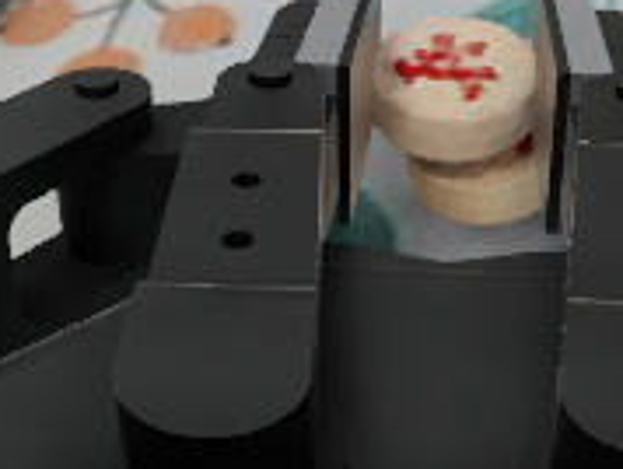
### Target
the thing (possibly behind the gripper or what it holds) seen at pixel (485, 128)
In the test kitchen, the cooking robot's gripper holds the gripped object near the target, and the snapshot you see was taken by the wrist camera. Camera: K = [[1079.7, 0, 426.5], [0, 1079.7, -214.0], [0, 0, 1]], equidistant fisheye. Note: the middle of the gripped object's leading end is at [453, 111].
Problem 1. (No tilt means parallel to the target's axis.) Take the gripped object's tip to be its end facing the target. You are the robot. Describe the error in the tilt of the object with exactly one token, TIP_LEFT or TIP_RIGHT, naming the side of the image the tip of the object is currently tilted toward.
TIP_LEFT
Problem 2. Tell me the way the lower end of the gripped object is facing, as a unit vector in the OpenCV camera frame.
[-0.01, 0.92, 0.39]
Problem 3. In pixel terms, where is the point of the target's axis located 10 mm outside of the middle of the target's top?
[478, 76]
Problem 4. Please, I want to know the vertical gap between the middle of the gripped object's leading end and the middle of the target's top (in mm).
4.1 mm
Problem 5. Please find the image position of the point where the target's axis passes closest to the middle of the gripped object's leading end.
[482, 107]
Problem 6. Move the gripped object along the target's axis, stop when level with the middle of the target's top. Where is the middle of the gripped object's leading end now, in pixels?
[456, 131]
